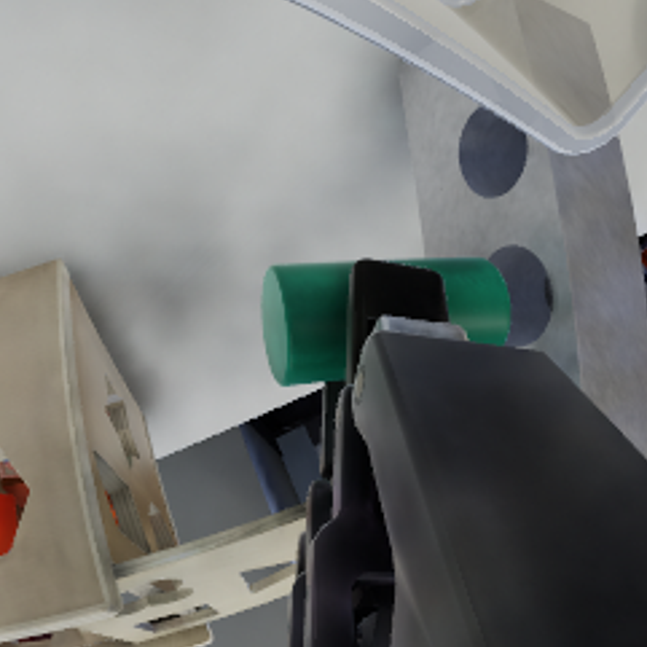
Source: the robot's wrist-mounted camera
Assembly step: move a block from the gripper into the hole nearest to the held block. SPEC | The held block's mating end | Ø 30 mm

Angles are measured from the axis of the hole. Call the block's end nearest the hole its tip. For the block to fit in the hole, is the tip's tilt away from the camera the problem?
No
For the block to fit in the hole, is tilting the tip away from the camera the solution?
Yes
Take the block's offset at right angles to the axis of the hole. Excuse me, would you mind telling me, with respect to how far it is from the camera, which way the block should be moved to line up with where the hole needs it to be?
Farther from the camera
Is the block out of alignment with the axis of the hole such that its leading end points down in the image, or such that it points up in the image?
down
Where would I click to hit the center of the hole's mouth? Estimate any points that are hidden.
(513, 296)
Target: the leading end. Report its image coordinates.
(481, 308)
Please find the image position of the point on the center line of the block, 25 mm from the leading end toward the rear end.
(403, 315)
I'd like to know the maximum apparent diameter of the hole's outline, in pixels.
102
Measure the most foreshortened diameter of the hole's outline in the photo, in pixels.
73
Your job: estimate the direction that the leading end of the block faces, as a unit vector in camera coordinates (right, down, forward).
[0.90, -0.07, 0.43]
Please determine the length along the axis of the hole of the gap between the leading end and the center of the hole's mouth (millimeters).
16
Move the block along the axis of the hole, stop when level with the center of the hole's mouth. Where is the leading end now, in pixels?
(518, 303)
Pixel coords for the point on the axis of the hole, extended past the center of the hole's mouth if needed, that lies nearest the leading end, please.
(475, 300)
